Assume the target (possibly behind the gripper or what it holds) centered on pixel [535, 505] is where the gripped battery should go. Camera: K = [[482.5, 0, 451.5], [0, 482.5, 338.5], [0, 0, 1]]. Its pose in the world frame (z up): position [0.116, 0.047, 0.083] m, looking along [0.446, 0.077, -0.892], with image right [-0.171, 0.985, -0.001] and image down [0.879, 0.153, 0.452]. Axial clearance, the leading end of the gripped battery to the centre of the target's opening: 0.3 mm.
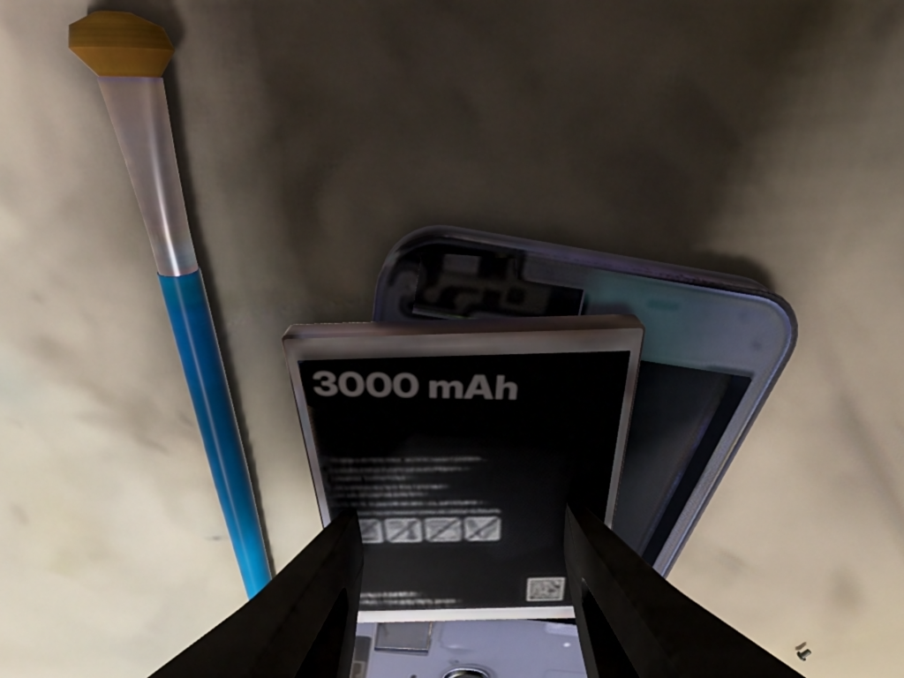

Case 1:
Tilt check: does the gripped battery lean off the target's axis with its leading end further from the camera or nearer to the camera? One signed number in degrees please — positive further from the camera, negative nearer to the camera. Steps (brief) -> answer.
Leading end at [466, 484]
10 mm back along its center line: [467, 521]
If it were straight, that would be at [467, 521]
The difference has a component of 0.2 px further from the camera
At about 3.67 px/mm, that's 0.2 / 3.67 = 0.1 mm
Its back end leans asin(0.1 / 10) = 1° that way, so its leading end points nearer to the camera
So: -1

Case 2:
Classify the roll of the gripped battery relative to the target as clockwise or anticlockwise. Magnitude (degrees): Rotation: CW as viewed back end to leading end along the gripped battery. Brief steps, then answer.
Across its leading end, its midline runs from [322, 488] to [611, 480]
Matched to the target, that would run from [320, 465] to [605, 502]
So it's rolled about 12° anticlockwise
So: anticlockwise, 12°

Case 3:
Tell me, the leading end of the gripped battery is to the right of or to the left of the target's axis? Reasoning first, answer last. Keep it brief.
Leading end at [466, 484], target at [535, 505]
Gap along the axis ≈ 0.3 mm
Pushed straight in, it lands at [466, 483]
Its miss has a component of 66.0 px to the left
Scale that way ≈ 4.56 px/mm
Offset = 66.0 / 4.56 = 14.5 mm
So: left

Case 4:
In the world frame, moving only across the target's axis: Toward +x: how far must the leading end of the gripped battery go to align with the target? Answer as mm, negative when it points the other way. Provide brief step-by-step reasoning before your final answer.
Move to the right ≈ 14.5 mm, along [-0.30, 0.95, 0.00]
Move further from the camera ≈ 8.6 mm, along [0.95, 0.30, 0.00]
x: 14.5 × -0.3 + 8.6 × 0.95 = 3.8 mm
So: 3.8

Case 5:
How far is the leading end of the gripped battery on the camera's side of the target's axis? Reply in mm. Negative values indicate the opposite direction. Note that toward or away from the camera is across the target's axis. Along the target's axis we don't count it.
8.6

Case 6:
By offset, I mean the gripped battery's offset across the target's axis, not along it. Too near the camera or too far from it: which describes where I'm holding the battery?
Too near the camera.

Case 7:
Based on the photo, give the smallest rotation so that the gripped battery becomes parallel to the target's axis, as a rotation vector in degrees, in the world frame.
[0, 0, 0]

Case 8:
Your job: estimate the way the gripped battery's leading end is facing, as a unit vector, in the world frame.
[0.00, 0.00, -1.00]

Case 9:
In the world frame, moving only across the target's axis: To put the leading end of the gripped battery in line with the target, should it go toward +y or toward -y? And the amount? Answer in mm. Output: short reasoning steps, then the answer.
Move to the right ≈ 14.5 mm, along [-0.30, 0.95, 0.00]
Move further from the camera ≈ 8.6 mm, along [0.95, 0.30, 0.00]
y: 14.5 × 0.95 + 8.6 × 0.3 = 16.4 mm
So: +y, 16.4 mm
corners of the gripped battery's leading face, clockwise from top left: [287, 323], [637, 312], [593, 599], [346, 604]
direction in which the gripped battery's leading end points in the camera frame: [0.00, -0.46, 0.89]
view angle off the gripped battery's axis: 44°
